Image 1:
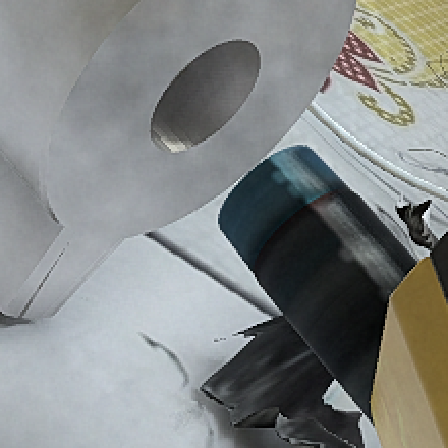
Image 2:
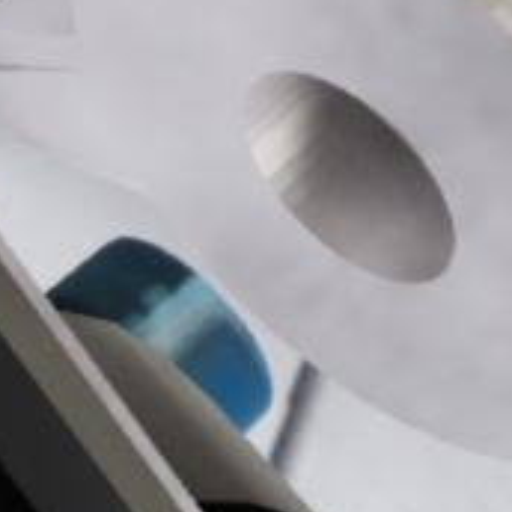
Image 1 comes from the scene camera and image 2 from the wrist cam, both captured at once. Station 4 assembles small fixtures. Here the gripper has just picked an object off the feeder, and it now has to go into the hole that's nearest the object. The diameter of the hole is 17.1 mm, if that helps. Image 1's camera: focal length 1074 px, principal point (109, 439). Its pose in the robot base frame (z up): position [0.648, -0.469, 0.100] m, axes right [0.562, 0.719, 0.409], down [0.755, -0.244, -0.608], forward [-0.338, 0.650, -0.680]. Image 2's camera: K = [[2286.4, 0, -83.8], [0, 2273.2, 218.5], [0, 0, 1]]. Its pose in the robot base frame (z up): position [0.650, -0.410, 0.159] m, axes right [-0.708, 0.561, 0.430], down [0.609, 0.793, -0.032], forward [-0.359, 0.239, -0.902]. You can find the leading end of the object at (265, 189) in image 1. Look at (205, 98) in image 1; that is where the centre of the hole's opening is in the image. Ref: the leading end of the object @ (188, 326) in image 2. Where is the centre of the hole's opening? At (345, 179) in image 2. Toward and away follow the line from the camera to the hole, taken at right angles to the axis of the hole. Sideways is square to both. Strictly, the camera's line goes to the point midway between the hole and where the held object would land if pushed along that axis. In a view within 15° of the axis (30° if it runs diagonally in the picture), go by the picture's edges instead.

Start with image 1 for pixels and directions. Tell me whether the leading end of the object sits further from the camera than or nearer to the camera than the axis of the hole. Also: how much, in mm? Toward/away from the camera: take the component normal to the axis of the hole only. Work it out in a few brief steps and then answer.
Image 1: leading end at (265, 189), hole at (205, 98)
Image 2: leading end at (188, 326), hole at (345, 179)
Let g be the gap along the axis, d the offset away from image 1's camera, and s the offset to the right in image 1
s ≈ -2.1 mm
In image 1 it looks 13.1 mm out along the axis: 0.87 g + 0.5 d = 13.1
In image 2 it looks 0.0 mm across the axis (down is positive): 0.62 d + 0.79 s = 0.0
Solving: g = 13.5 mm, d = 2.7 mm
Answer: further, 2.7 mm

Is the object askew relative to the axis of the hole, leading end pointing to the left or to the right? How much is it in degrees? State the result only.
right, 2°
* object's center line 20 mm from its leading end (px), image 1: (366, 308)
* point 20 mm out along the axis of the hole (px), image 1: (304, 206)
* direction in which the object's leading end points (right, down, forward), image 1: [-0.55, -0.78, 0.31]
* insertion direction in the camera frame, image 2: [0.71, -0.61, 0.36]
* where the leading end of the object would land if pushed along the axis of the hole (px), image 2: (327, 196)
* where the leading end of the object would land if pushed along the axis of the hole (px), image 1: (200, 117)

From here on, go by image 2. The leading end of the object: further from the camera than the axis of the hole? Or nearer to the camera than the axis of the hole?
further
